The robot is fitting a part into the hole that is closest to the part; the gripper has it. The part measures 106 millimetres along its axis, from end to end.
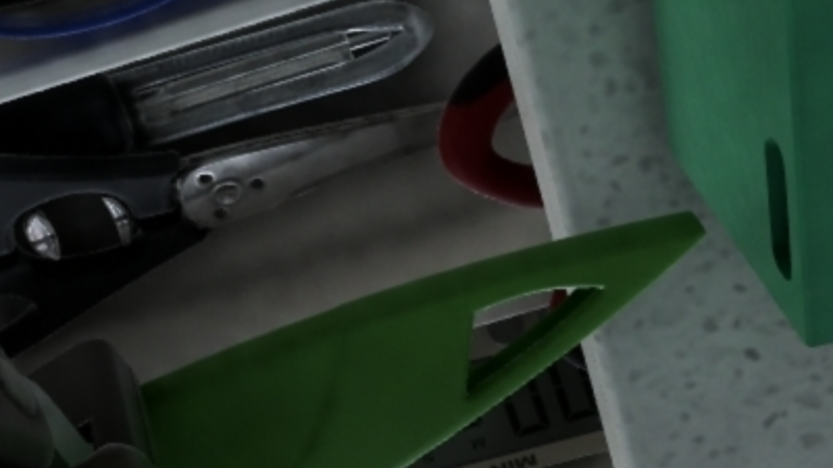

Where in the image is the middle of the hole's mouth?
(778, 209)

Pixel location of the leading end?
(699, 222)

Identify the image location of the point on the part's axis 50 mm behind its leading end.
(276, 428)

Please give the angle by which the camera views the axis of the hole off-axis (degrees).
75°

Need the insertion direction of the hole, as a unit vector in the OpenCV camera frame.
[0.98, -0.21, -0.03]

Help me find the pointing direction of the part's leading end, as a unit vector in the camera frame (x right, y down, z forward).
[0.89, -0.44, -0.09]

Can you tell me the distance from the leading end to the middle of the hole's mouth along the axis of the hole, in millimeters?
7.6 mm

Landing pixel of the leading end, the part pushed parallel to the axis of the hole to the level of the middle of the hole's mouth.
(770, 206)

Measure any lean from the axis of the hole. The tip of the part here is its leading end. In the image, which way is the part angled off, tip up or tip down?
Tip up

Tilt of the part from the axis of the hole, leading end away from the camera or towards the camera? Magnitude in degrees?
towards, 3°

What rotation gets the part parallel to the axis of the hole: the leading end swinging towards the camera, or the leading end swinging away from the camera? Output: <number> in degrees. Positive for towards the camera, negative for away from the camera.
-3
